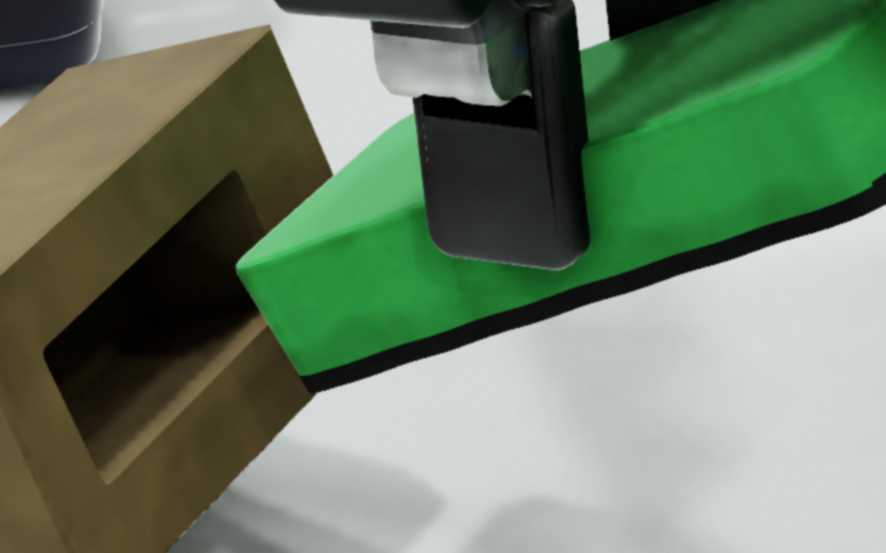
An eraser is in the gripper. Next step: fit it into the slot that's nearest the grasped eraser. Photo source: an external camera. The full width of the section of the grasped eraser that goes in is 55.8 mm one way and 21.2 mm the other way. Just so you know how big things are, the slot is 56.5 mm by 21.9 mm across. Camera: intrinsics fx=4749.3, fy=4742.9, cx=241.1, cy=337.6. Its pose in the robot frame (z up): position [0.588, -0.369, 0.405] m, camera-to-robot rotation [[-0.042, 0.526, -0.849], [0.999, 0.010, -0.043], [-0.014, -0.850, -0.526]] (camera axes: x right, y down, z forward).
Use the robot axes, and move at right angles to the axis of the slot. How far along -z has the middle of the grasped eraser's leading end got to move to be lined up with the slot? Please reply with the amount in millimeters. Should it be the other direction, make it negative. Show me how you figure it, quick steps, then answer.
Move down in the image ≈ 5.1 mm, along [0.50, 0.19, -0.84]
Move farther from the camera ≈ -25.5 mm, along [-0.77, 0.54, -0.34]
z: 5.1 × -0.84 + -25.5 × -0.34 = 4.4 mm
=> -4.4
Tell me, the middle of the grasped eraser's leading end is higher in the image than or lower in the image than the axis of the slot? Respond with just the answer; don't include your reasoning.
higher
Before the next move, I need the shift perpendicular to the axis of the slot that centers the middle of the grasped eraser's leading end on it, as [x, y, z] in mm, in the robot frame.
[22.2, -12.8, 4.4]
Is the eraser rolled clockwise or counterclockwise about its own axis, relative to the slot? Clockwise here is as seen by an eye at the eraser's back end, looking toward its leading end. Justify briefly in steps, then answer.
Across its leading end, its midline runs from (309, 193) to (377, 320)
Matched to the slot, that would run from (308, 194) to (378, 319)
So it's rolled about 2° clockwise
=> clockwise
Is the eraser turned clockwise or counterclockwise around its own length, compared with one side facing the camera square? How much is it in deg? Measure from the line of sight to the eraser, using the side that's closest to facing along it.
counterclockwise, 15 deg
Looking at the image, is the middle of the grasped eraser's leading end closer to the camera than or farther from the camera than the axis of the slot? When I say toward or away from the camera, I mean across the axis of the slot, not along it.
farther
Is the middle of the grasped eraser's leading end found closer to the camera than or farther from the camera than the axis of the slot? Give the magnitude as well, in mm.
farther, 25.5 mm
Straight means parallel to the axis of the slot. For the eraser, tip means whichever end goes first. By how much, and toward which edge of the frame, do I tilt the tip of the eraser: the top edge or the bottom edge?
7° toward the top edge
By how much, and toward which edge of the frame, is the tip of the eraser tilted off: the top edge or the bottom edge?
7° toward the bottom edge
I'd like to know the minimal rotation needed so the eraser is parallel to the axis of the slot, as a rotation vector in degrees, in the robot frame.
[-7, 3, 0]
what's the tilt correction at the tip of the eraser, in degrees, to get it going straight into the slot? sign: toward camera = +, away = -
+3°
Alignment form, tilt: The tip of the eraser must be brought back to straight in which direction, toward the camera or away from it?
The tip must be brought back 3° toward the camera.
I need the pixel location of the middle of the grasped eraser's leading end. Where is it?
(343, 256)
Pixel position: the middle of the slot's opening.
(171, 324)
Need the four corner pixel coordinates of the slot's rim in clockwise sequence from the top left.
(41, 350), (236, 166), (293, 298), (104, 490)
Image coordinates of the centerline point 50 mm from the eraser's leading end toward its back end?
(618, 161)
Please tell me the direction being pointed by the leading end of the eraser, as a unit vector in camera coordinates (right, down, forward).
[-0.74, 0.25, 0.63]
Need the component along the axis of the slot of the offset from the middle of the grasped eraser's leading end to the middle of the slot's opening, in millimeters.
13.3 mm
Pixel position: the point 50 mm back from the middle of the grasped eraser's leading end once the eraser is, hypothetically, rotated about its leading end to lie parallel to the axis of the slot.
(640, 202)
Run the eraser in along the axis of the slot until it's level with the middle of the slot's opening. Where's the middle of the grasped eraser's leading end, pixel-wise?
(269, 270)
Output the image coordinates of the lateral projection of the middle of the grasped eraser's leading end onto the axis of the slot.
(247, 310)
